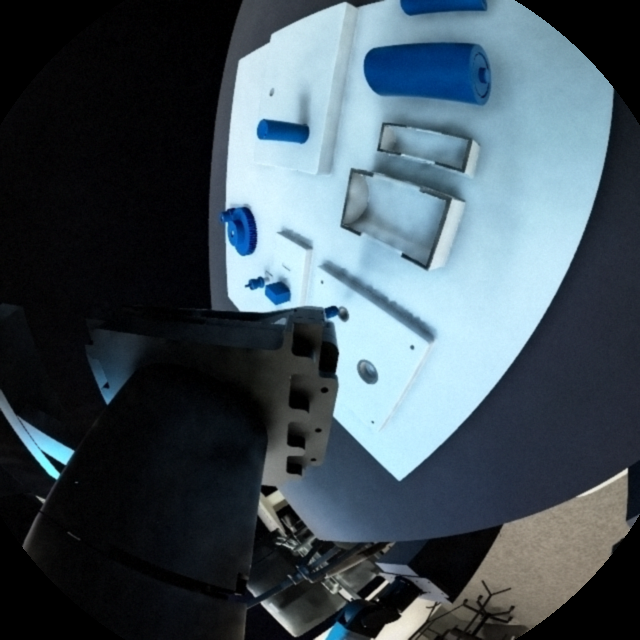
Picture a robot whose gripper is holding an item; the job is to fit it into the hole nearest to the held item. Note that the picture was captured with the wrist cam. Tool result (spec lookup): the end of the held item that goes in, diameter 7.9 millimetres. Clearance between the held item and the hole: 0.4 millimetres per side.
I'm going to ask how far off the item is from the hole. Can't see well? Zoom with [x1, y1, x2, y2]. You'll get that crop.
[290, 250, 390, 350]
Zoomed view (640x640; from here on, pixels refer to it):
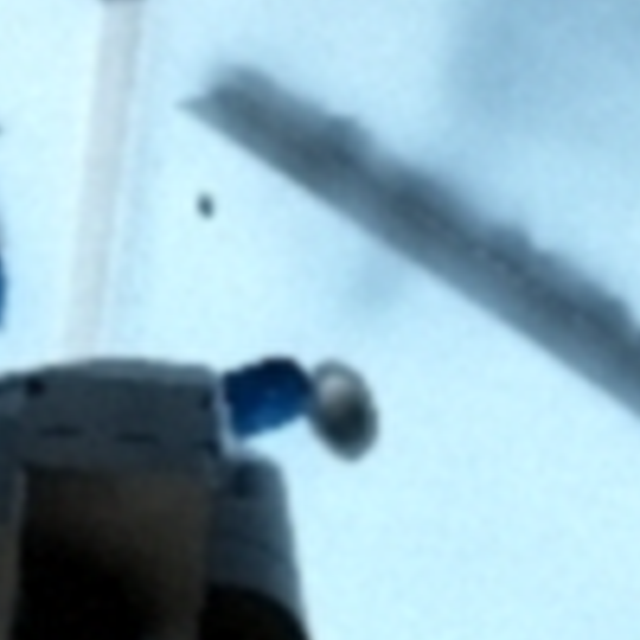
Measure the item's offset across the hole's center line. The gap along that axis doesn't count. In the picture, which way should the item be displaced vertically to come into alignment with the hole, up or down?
Down
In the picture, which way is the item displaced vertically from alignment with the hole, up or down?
Up
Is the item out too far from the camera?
No
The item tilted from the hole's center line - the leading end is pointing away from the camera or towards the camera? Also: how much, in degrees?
Can't tell exactly from this view: probably between 14 deg towards and 17 deg away. I'd look again from closer, or from another side.
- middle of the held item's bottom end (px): [285, 388]
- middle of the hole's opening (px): [340, 411]
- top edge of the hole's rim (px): [326, 376]
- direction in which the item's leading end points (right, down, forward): [0.67, -0.25, 0.69]
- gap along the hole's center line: 10.9 mm
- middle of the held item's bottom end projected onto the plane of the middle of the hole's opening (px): [352, 363]
